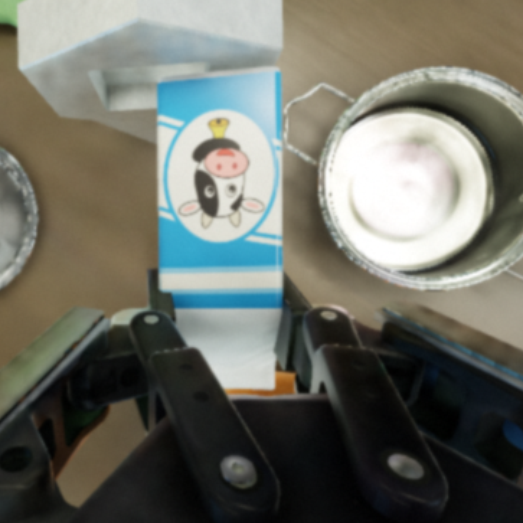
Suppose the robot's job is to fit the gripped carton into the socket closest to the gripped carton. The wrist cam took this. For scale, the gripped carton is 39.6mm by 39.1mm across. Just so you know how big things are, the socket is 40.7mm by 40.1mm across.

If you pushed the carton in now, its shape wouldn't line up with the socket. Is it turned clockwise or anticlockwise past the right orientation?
It's turned anticlockwise past it.
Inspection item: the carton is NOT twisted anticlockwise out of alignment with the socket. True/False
False
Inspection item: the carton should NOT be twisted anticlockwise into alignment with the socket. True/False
True
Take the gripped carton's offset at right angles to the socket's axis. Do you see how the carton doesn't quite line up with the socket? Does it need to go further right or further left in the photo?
It needs to go further left.
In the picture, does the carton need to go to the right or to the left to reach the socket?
It needs to go to the left.
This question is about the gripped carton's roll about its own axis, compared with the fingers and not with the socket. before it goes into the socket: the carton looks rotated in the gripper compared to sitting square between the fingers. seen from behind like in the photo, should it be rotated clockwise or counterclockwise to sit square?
clockwise
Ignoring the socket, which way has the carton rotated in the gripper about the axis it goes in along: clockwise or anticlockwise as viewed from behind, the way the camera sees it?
anticlockwise
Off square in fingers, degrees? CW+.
-10°
